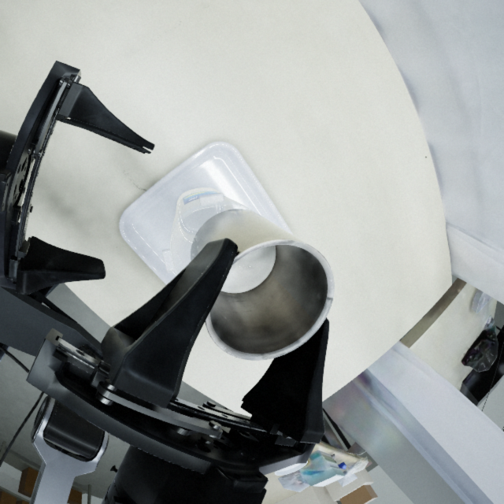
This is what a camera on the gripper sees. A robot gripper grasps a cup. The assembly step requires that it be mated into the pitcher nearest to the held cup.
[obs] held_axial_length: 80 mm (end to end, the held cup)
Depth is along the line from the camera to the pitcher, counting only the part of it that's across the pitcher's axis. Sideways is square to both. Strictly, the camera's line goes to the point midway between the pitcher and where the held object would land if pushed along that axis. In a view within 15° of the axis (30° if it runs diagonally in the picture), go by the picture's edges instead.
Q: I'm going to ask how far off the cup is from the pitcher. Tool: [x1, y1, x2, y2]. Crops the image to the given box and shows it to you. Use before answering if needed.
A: [130, 150, 320, 340]
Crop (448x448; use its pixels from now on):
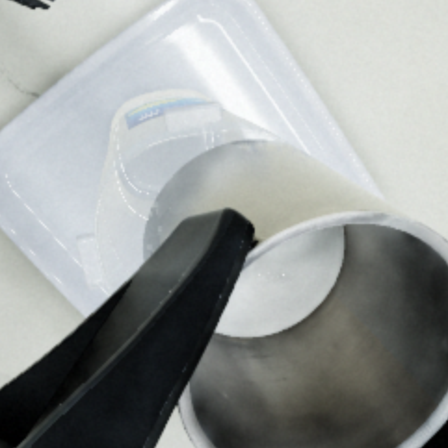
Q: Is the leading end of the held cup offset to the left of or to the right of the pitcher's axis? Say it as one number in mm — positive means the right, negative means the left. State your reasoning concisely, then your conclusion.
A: Leading end at x=250, y=244, pitcher at x=218, y=245
Gap along the axis ≈ 1.0 mm
Pushed straight in, it lands at x=249, y=243
Its miss has a component of 28.2 px to the right
Scale that way ≈ 3.08 px/mm
Offset = 28.2 / 3.08 = 9.2 mm
Final answer: 9.2
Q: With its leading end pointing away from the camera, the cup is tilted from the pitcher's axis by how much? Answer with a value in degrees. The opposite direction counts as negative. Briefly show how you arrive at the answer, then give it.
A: Leading end at x=250, y=244
50 mm back along its center line: x=298, y=310
If it were straight, that would be at x=295, y=313
The difference has a component of 0.5 px nearer to the camera
At about 3.35 px/mm, that's 0.5 / 3.35 = 0.1 mm
Its rear end leans asin(0.1 / 50) = 0° that way
Final answer: 0
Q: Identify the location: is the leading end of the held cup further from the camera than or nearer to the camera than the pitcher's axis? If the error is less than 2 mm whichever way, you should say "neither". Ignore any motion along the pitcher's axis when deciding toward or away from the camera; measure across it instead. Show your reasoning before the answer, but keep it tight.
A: Leading end at x=250, y=244, pitcher at x=218, y=245
Gap along the axis ≈ 1.0 mm
Pushed straight in, it lands at x=249, y=243
Its miss has a component of 14.5 px further from the camera
Scale that way ≈ 2.82 px/mm
Offset = 14.5 / 2.82 = 5.1 mm
Final answer: further
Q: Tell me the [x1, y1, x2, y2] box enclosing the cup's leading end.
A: [142, 138, 349, 339]
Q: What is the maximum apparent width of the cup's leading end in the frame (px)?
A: 213
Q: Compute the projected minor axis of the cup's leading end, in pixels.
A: 194
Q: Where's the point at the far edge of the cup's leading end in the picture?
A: x=295, y=323
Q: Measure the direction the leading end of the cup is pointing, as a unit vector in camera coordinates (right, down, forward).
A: [-0.30, -0.33, 0.90]
